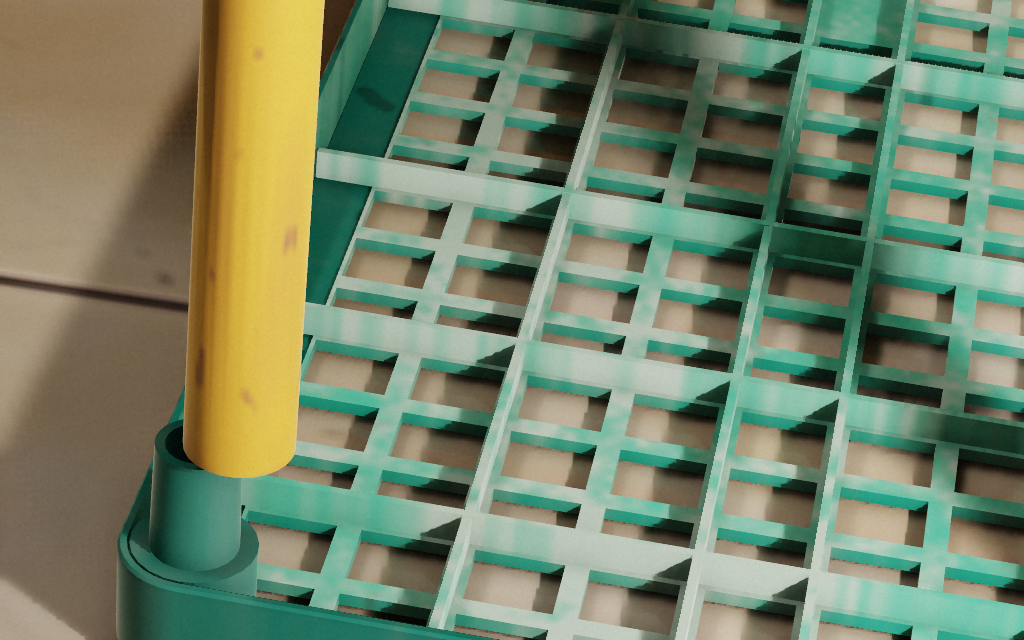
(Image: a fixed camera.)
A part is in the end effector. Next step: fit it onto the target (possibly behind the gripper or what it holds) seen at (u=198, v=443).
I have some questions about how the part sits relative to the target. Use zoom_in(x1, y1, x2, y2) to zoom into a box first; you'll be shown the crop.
zoom_in(60, 110, 520, 570)
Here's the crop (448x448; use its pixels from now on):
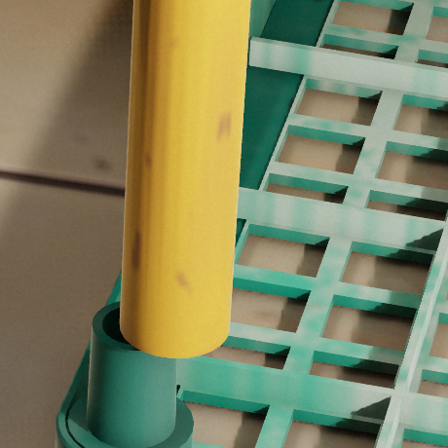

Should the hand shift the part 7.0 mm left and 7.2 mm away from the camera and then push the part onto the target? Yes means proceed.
Yes. It's already straight, so go ahead.
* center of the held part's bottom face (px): (174,326)
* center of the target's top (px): (135,324)
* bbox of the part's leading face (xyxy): [119, 295, 229, 358]
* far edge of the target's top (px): (136,299)
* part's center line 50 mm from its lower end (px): (187,86)
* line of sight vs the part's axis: 55°
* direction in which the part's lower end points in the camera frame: [-0.09, 0.84, 0.54]

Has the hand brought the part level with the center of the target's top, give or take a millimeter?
no
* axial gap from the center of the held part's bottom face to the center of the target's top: 5.3 mm
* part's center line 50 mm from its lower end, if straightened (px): (187,89)
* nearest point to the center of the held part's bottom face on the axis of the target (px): (136,300)
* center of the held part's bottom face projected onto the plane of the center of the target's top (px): (173,350)
